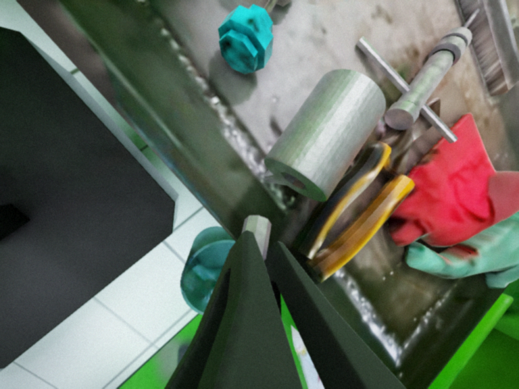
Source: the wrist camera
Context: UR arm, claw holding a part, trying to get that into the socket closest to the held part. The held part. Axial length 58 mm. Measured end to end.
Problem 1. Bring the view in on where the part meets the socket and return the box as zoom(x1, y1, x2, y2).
zoom(220, 130, 330, 240)
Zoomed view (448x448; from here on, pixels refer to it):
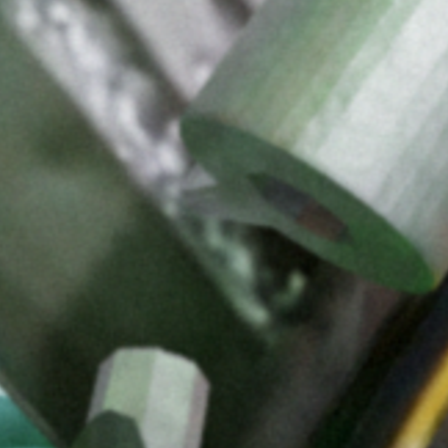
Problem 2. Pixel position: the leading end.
x=155, y=369
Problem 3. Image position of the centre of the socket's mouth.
x=300, y=209
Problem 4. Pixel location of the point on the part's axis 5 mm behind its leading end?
x=147, y=410
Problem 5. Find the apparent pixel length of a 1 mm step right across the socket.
8.8
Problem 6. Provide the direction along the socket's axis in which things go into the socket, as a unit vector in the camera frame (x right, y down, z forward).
[0.57, -0.82, 0.10]
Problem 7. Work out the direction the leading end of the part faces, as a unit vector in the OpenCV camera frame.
[0.17, -0.84, 0.51]
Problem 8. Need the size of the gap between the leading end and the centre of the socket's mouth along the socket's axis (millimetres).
24 mm
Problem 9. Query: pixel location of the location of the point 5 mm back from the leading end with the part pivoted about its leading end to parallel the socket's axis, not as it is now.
x=130, y=406
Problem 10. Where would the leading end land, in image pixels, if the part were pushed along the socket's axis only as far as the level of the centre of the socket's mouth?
x=277, y=193
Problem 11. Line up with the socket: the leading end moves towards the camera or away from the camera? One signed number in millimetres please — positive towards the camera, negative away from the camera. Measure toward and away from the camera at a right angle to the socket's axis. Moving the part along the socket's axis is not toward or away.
0
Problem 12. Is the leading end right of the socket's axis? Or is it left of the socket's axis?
Left
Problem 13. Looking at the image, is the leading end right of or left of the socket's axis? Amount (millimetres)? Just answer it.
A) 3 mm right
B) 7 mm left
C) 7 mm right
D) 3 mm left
D
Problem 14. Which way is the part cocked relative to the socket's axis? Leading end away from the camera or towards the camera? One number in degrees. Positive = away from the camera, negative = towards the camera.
26
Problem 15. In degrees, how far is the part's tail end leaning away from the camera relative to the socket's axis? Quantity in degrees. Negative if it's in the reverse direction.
-26
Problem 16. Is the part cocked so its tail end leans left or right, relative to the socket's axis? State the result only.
Right
